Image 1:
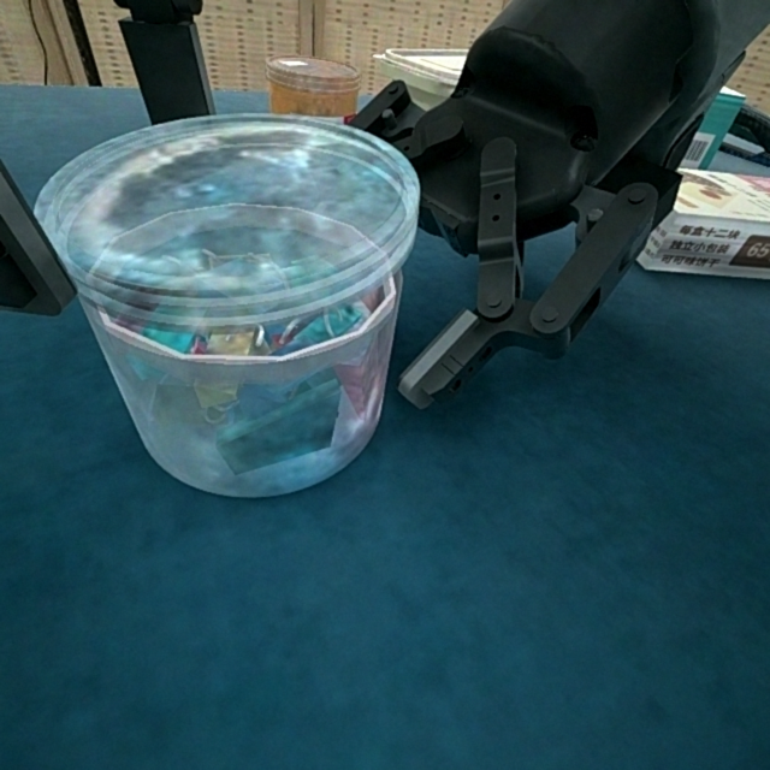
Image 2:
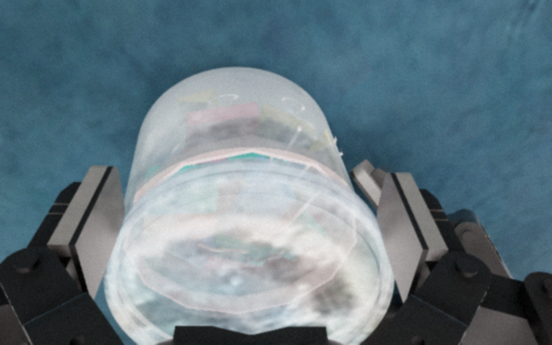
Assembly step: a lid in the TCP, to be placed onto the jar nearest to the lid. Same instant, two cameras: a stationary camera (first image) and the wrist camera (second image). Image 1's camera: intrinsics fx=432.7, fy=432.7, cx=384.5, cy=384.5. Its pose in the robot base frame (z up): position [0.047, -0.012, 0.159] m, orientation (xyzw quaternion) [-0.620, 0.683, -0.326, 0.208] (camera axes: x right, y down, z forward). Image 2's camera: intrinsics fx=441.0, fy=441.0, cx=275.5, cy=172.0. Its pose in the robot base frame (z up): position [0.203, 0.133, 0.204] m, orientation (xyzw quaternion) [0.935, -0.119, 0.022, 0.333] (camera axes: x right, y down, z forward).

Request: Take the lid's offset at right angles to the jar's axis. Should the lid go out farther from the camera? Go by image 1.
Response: No
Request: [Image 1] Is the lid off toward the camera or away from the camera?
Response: away from the camera
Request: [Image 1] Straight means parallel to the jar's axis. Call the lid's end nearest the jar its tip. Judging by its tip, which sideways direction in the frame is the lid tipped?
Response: Right
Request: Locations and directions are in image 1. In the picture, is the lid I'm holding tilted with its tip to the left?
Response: No
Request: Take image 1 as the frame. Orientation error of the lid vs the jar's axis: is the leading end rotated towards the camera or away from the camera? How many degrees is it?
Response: 3° away
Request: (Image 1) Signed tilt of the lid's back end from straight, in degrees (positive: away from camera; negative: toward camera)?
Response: -3°
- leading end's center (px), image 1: (248, 219)
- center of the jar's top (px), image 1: (253, 265)
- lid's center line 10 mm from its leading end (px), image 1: (241, 186)
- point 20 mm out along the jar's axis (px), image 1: (246, 203)
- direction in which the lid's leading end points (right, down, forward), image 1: [-0.03, 0.65, 0.76]
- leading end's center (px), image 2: (251, 272)
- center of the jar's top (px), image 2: (244, 245)
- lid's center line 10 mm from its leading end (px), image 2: (250, 293)
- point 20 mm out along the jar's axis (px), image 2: (247, 285)
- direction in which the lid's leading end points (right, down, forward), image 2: [-0.03, -0.56, 0.83]
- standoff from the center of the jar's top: 14 mm
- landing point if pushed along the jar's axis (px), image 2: (248, 243)
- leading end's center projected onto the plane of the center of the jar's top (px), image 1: (253, 262)
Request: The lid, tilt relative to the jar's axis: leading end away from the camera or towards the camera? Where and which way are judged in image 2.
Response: away
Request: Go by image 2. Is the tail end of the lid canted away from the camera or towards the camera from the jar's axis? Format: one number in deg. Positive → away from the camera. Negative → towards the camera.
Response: -5
